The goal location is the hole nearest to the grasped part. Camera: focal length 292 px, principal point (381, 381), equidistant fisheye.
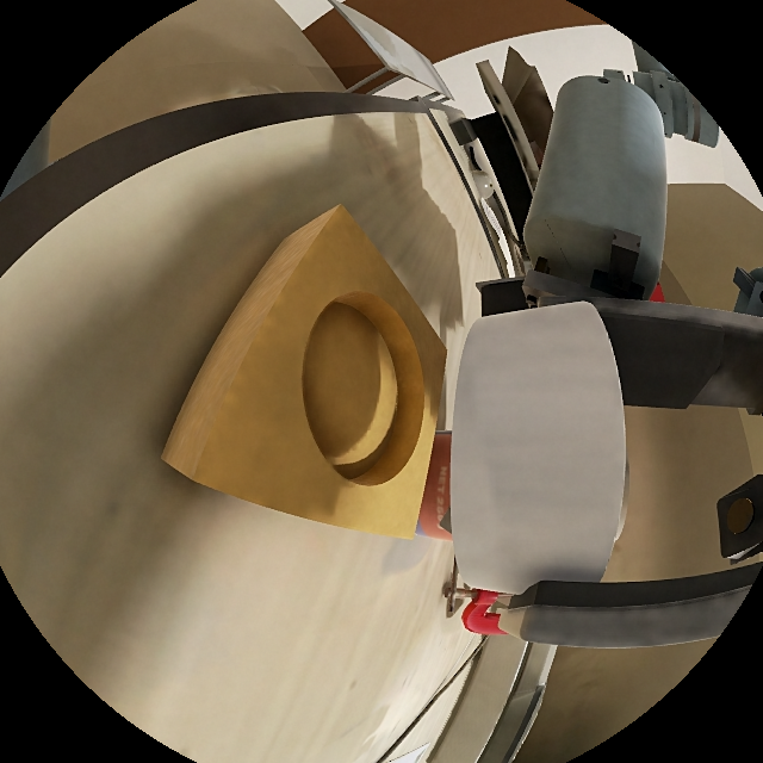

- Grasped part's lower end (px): (500, 452)
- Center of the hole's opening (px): (379, 387)
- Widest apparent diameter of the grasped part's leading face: 271 px
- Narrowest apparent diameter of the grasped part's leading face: 69 px
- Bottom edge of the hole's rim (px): (381, 484)
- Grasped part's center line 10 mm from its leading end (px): (550, 451)
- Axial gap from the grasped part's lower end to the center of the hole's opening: 35.0 mm
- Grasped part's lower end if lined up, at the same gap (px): (505, 374)
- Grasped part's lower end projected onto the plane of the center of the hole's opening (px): (361, 448)
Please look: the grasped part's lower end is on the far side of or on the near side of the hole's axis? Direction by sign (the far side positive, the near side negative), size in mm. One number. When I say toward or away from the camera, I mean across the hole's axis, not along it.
-8.3
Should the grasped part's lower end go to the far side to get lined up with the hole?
Yes
